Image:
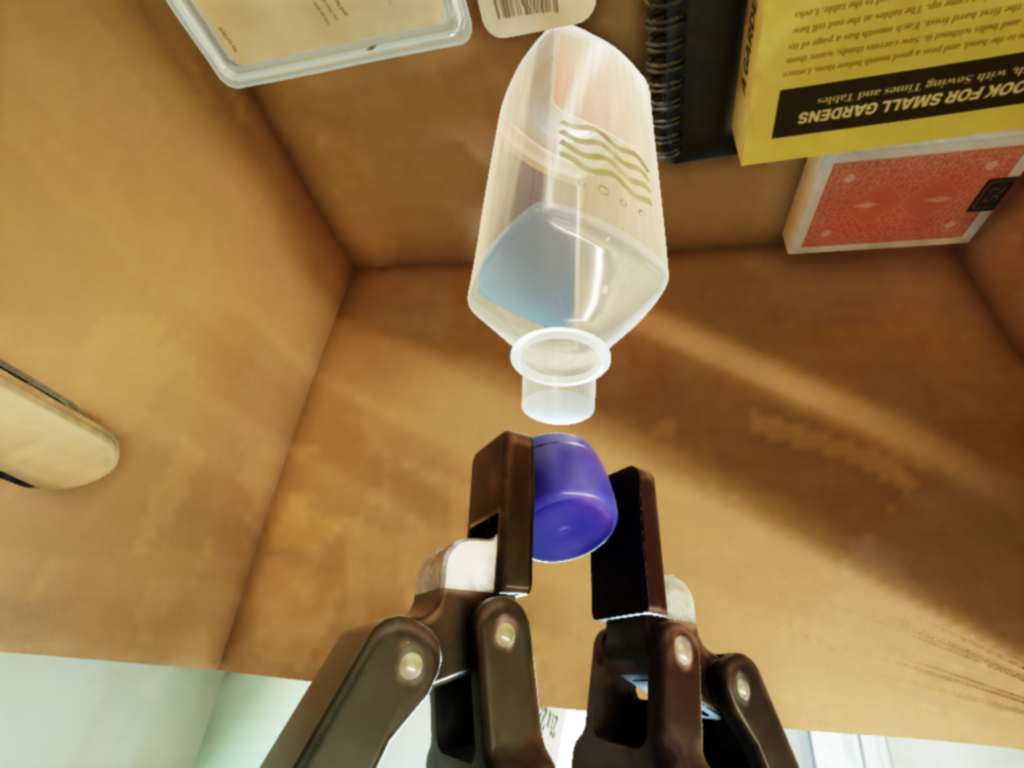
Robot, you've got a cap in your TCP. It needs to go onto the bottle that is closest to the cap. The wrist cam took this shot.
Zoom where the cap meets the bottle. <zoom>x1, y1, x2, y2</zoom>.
<zoom>440, 360, 660, 580</zoom>
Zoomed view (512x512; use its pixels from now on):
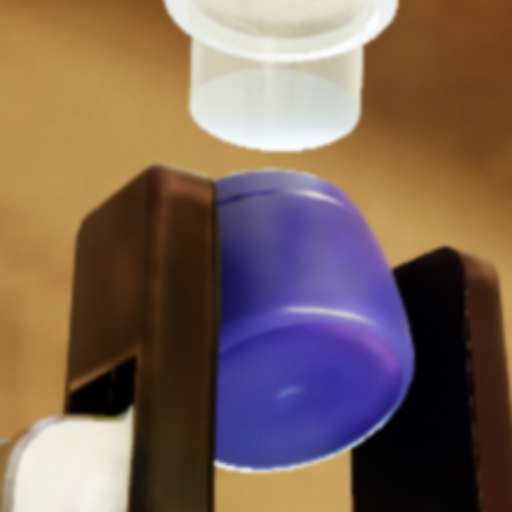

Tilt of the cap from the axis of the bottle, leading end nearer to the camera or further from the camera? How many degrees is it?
22 degrees further

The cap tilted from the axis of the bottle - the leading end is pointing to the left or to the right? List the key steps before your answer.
Leading end at (249, 255)
20 mm back along its center line: (287, 384)
If it were straight, that would be at (240, 417)
The difference has a component of 44.4 px to the right
At about 8.79 px/mm, that's 44.4 / 8.79 = 5.1 mm
Its tail end leans asin(5.1 / 20) = 15° that way, so its leading end points to the left
Answer: left

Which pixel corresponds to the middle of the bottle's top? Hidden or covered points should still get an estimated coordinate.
(273, 112)

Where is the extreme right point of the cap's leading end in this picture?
(365, 241)

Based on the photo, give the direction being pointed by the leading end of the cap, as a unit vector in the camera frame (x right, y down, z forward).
[-0.16, -0.58, 0.80]

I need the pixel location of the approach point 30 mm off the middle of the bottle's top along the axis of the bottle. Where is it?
(263, 329)

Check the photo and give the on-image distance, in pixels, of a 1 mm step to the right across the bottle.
7.5

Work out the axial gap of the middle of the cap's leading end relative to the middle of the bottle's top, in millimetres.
20.6

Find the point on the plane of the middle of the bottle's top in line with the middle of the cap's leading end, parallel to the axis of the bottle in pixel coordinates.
(257, 112)

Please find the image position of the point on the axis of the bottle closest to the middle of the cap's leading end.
(267, 256)

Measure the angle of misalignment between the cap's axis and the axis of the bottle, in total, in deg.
27
